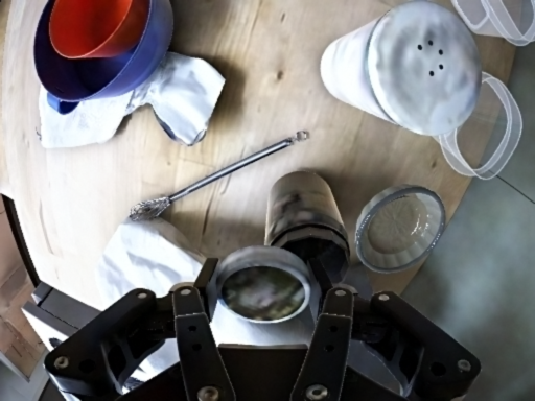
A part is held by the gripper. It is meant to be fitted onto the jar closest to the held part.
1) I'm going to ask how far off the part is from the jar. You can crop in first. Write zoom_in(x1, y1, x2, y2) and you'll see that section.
zoom_in(160, 150, 400, 390)
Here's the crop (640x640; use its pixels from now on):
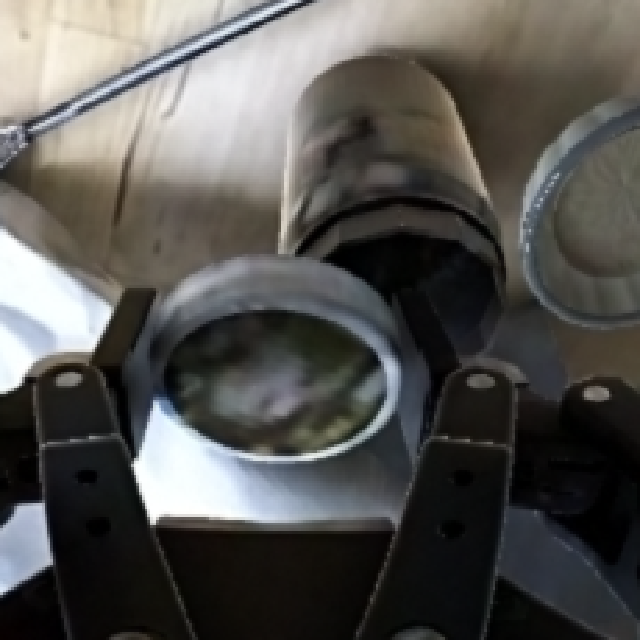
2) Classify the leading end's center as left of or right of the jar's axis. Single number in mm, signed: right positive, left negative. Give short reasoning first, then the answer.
Leading end at (276, 350), jar at (400, 318)
Gap along the axis ≈ 3.4 mm
Pushed straight on, it lands at (277, 339)
Its miss has a component of 124.1 px left
Scale that way ≈ 4.57 px/mm
Offset = 124.1 / 4.57 = 27.2 mm
Final answer: -27.2
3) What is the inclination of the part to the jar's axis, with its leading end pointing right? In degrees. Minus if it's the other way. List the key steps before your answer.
Leading end at (276, 350)
10 mm back along its center line: (274, 384)
If it were straight, that would be at (273, 384)
The difference has a component of 0.9 px right
At about 4.81 px/mm, that's 0.9 / 4.81 = 0.2 mm
Its back end leans asin(0.2 / 10) = 1° that way, so its leading end points left
Final answer: -1
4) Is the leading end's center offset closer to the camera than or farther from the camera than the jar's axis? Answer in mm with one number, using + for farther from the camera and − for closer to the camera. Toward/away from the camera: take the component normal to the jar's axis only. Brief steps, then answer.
Leading end at (276, 350), jar at (400, 318)
Gap along the axis ≈ 3.4 mm
Pushed straight on, it lands at (277, 339)
Its miss has a component of 17.4 px farther from the camera
Scale that way ≈ 3.28 px/mm
Offset = 17.4 / 3.28 = 5.3 mm
Final answer: 5.3
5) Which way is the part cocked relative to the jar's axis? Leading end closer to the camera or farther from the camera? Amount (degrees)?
1 degree closer
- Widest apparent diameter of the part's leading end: 247 px
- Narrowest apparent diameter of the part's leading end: 174 px
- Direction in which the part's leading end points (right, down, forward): [0.02, -0.47, 0.88]
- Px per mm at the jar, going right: 4.6
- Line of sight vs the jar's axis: 43 degrees
